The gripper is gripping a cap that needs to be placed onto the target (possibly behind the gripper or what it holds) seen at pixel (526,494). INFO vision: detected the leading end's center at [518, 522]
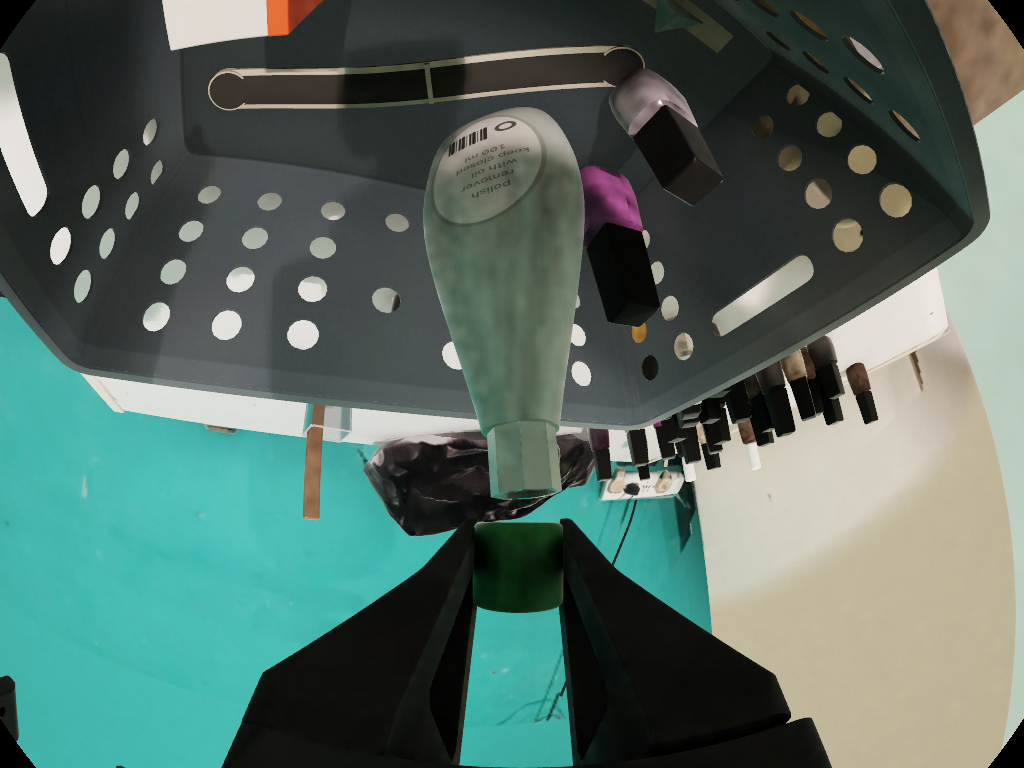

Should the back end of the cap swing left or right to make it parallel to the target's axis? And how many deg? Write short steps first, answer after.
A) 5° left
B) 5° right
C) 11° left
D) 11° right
Leading end at [518, 522]
20 mm back along its center line: [517, 598]
If it were straight, that would be at [524, 598]
The difference has a component of 7.0 px left
At about 3.97 px/mm, that's 7.0 / 3.97 = 1.8 mm
Its back end leans asin(1.8 / 20) = 5° that way, so its leading end points right
=> B
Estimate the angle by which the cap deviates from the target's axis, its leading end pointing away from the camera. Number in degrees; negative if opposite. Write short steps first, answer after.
If it were straight, the cap would be seen about 86° from end-on
It's seen about 90° from end-on
Its back end leans 90 - 86 = 4° away from the camera, so its leading end points towards the camera
=> -4
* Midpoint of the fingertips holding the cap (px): [518, 535]
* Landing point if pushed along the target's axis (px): [516, 496]
